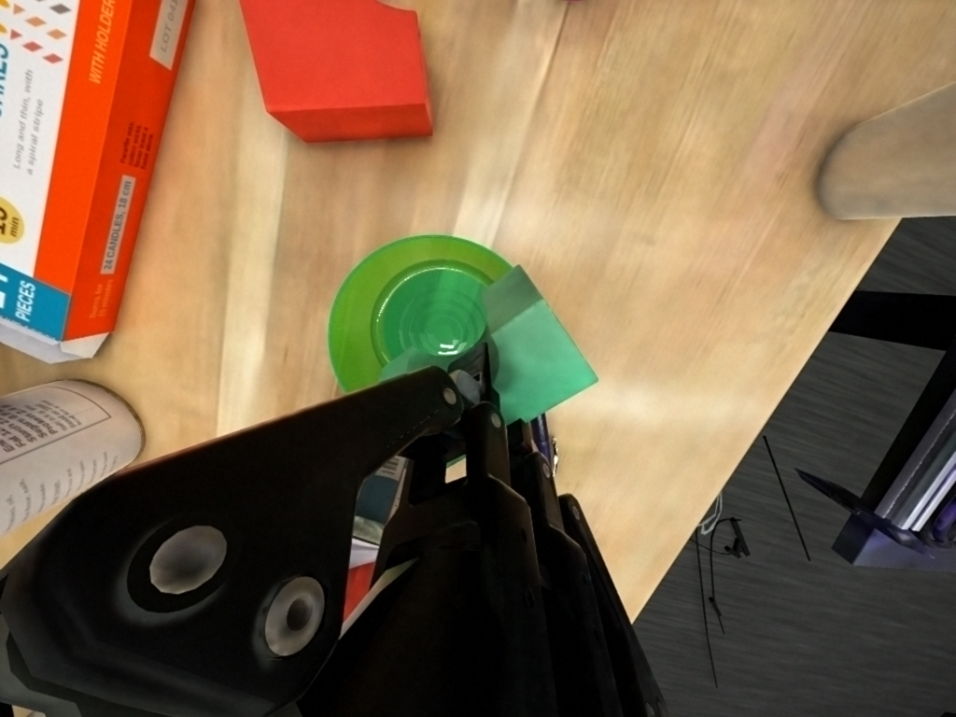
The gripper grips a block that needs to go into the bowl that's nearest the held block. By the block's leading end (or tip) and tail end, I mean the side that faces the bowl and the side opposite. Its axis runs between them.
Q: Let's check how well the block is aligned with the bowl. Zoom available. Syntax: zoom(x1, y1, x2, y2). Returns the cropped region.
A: zoom(220, 60, 750, 590)
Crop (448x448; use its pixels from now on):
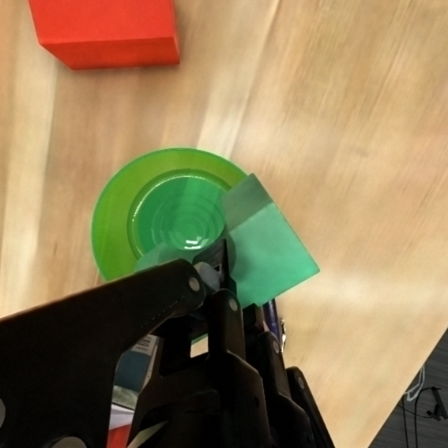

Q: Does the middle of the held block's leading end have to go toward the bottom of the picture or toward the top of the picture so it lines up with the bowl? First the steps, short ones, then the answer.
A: Leading end at (213, 244), bowl at (184, 245)
Gap along the axis ≈ 31.9 mm
Pushed straight in, it lands at (212, 231)
Its miss has a component of 13.9 px toward the top of the picture
Scale that way ≈ 1.49 px/mm
Offset = 13.9 / 1.49 = 9.3 mm
Answer: down

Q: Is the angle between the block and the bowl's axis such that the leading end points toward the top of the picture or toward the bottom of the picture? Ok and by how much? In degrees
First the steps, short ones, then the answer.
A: Leading end at (213, 244)
20 mm back along its center line: (215, 266)
If it were straight, that would be at (214, 256)
The difference has a component of 11.1 px toward the bottom of the picture
At about 2.08 px/mm, that's 11.1 / 2.08 = 5.3 mm
Its tail end leans asin(5.3 / 20) = 15° that way, so its leading end points toward the top of the picture
Answer: 15 degrees up

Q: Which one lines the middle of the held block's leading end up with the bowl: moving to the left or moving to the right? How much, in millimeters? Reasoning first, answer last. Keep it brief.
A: Leading end at (213, 244), bowl at (184, 245)
Gap along the axis ≈ 31.9 mm
Pushed straight in, it lands at (212, 231)
Its miss has a component of 27.8 px to the right
Scale that way ≈ 1.54 px/mm
Offset = 27.8 / 1.54 = 18.1 mm
Answer: 18.1 mm left

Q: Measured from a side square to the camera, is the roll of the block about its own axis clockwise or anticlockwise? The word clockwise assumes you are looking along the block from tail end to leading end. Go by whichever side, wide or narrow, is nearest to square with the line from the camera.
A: anticlockwise

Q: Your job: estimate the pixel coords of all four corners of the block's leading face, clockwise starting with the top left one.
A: (137, 260), (252, 171), (292, 228), (184, 299)

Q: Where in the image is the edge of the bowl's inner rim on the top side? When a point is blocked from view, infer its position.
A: (180, 149)

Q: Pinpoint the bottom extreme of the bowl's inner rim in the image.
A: (187, 323)

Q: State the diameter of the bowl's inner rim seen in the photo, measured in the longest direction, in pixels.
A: 181

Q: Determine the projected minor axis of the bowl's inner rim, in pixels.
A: 171

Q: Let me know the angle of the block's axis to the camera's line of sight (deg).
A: 31

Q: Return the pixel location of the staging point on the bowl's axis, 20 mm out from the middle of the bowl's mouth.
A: (181, 255)

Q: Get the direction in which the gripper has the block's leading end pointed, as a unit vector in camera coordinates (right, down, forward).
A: [-0.07, -0.54, 0.84]
